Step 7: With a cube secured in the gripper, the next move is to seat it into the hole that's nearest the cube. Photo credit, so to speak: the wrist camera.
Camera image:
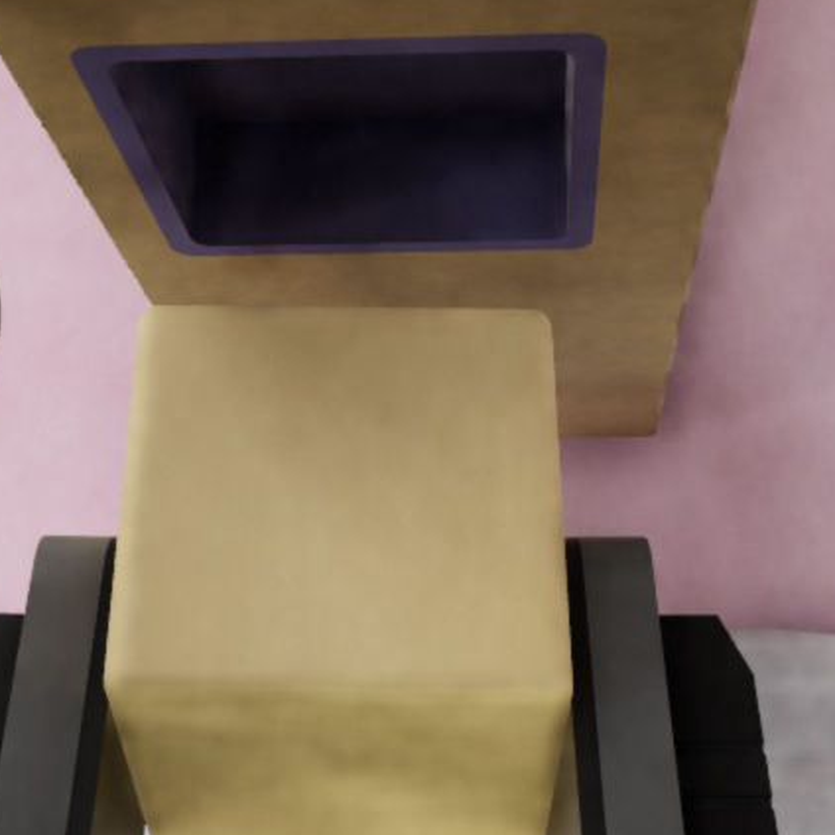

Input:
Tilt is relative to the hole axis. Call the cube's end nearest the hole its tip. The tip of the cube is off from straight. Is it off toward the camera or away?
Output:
away

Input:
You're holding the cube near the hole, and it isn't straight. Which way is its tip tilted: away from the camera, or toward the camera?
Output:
away

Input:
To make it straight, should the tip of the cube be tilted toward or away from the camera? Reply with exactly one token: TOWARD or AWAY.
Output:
TOWARD

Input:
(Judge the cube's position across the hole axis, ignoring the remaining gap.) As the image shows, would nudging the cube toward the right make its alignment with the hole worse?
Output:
No

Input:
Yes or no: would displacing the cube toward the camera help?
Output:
Yes

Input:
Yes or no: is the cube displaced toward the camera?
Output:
No

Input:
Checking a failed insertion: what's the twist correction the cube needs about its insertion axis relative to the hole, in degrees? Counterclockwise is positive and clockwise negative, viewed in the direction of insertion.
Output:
5°
